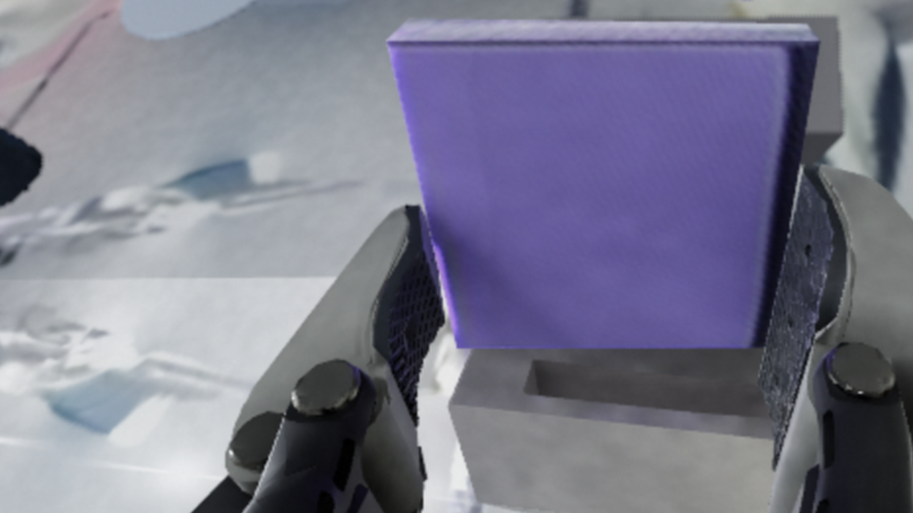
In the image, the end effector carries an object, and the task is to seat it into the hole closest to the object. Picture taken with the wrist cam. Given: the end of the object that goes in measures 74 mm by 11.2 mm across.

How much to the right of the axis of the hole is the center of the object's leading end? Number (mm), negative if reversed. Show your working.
Leading end at [613, 334], hole at [654, 389]
Gap along the axis ≈ 34.1 mm
Pushed straight in, it lands at [617, 415]
Its miss has a component of 38.1 px left
Scale that way ≈ 3.56 px/mm
Offset = 38.1 / 3.56 = 10.7 mm
Final answer: -10.7
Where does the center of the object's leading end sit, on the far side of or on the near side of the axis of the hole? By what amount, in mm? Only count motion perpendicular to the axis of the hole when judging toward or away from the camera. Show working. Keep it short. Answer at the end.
Leading end at [613, 334], hole at [654, 389]
Gap along the axis ≈ 34.1 mm
Pushed straight in, it lands at [617, 415]
Its miss has a component of 25.9 px to the near side
Scale that way ≈ 3.15 px/mm
Offset = 25.9 / 3.15 = 8.2 mm
Final answer: 8.2 mm to the near side
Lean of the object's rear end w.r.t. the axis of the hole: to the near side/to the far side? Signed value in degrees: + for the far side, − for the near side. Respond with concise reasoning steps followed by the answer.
If it were straight, the object would be seen about 40° from end-on
It's seen about 40° from end-on
Its rear end leans 40 - 40 = 0°
Final answer: 0
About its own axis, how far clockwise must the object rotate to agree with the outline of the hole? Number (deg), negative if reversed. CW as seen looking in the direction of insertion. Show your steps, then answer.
Across its leading end, its midline runs from [461, 334] to [765, 334]
Matched to the hole, that would run from [466, 319] to [767, 350]
So it's rolled about 7° counterclockwise
Final answer: 7
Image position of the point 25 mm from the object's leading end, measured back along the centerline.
[611, 259]
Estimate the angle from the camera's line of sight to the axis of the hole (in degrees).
35
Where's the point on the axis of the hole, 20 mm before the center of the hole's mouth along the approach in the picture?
[655, 344]
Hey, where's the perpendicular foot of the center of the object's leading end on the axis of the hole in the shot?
[656, 308]
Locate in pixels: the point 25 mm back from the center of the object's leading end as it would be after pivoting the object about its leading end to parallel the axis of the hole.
[610, 259]
